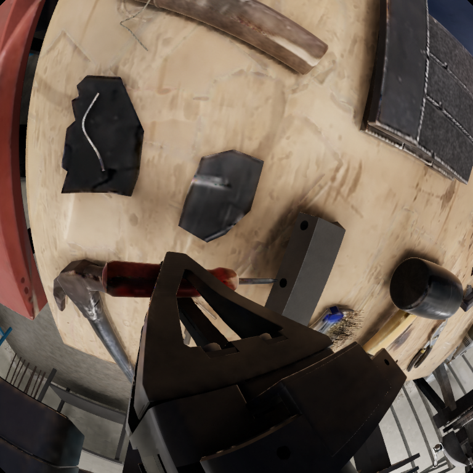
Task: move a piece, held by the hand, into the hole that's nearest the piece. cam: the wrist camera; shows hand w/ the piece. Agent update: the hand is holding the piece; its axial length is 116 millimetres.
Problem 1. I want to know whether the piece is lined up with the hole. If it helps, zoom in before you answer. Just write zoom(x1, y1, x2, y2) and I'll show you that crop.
zoom(220, 220, 320, 320)
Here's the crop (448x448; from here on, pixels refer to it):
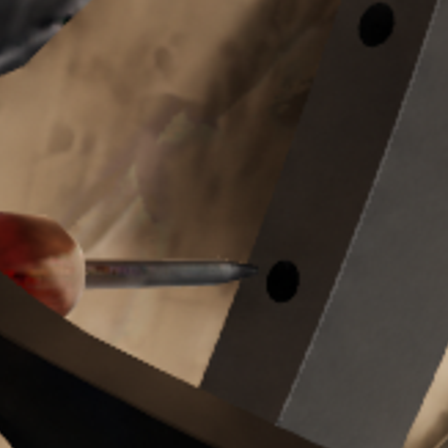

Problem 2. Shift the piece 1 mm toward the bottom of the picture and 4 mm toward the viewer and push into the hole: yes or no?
No. Tilt the piece's back end 5 deg toward the top of the picture and 2 deg away from the viewer, pivoting on its leading end. Then make that move, and slide it straight in.

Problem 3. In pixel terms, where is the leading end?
(255, 270)

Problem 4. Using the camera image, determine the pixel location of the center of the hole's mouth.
(282, 281)

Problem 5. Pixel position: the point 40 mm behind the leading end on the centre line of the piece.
(61, 274)

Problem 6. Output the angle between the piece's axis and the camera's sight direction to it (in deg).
42 deg

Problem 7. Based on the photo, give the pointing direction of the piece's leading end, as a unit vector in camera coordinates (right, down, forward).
[0.79, 0.11, 0.60]

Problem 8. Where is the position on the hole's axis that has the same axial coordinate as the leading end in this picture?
(270, 280)

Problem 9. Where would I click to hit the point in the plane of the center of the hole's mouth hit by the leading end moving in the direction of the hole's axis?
(267, 271)
